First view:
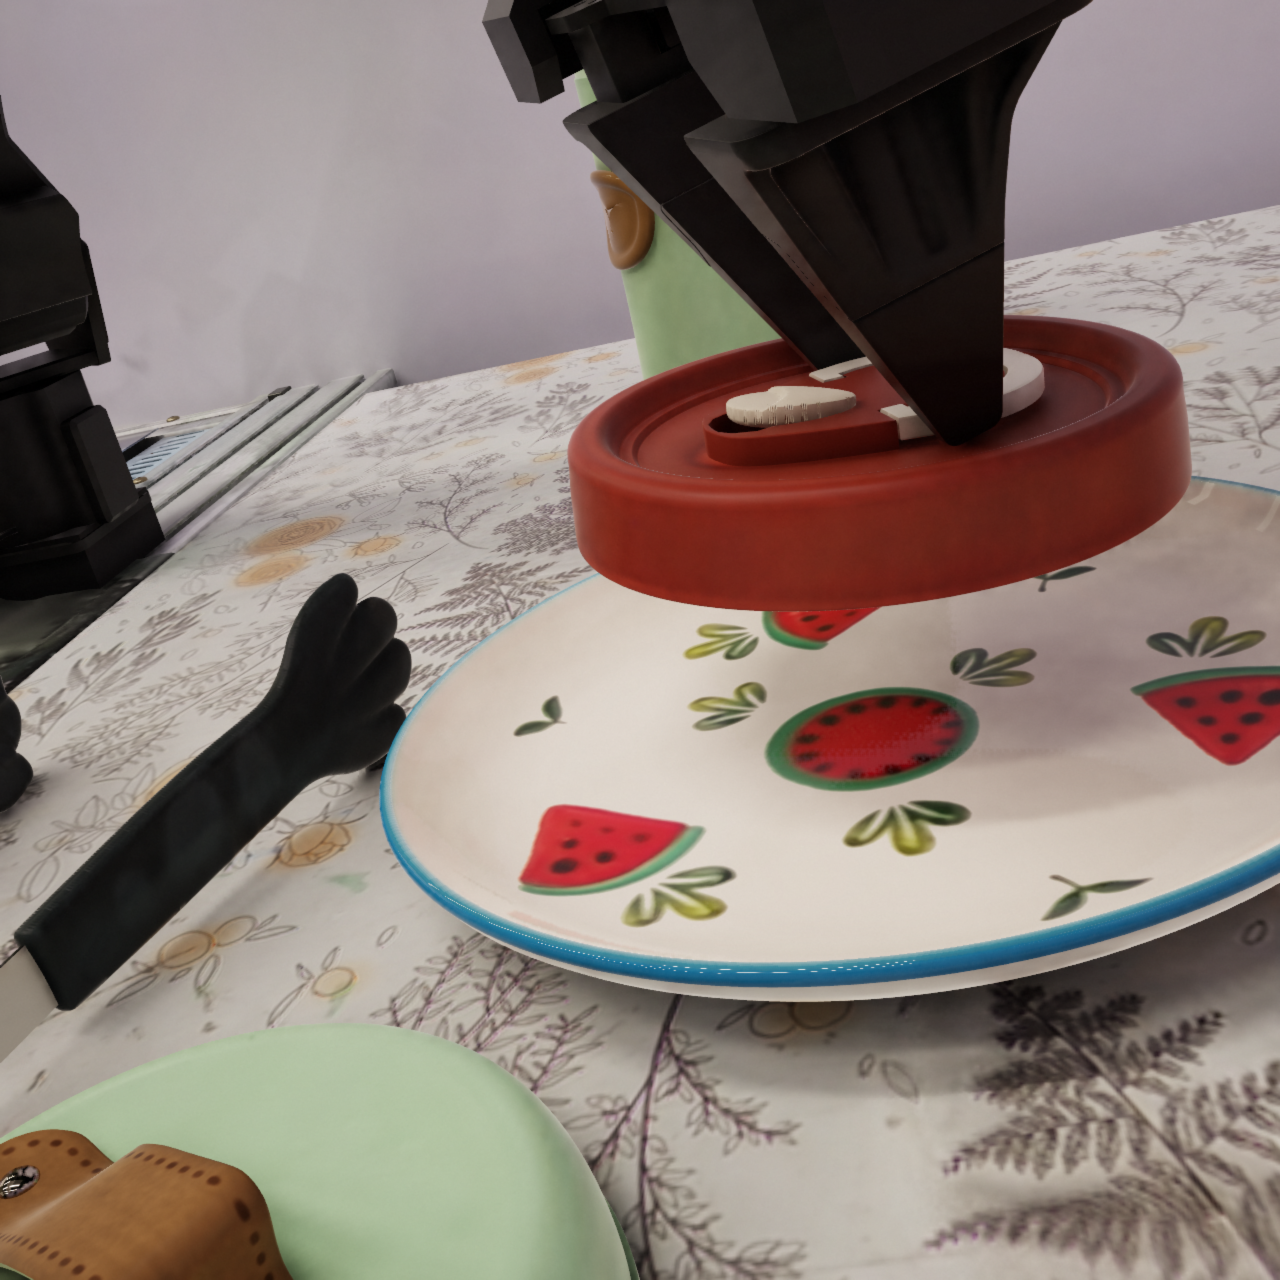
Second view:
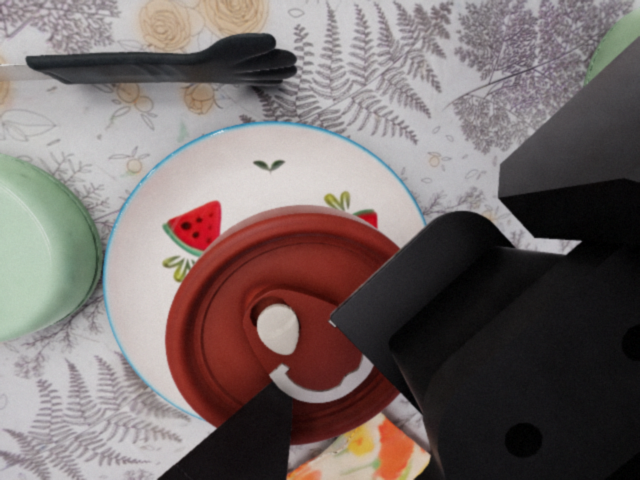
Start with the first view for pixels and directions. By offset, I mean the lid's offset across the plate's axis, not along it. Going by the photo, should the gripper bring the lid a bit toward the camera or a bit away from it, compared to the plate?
A bit toward the camera, 8.5 mm.
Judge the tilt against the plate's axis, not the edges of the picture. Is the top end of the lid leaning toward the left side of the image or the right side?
Right side
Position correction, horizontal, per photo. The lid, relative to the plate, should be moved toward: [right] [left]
Left
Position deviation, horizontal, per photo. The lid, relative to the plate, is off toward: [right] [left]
Right
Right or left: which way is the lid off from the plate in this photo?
It's off to the right.
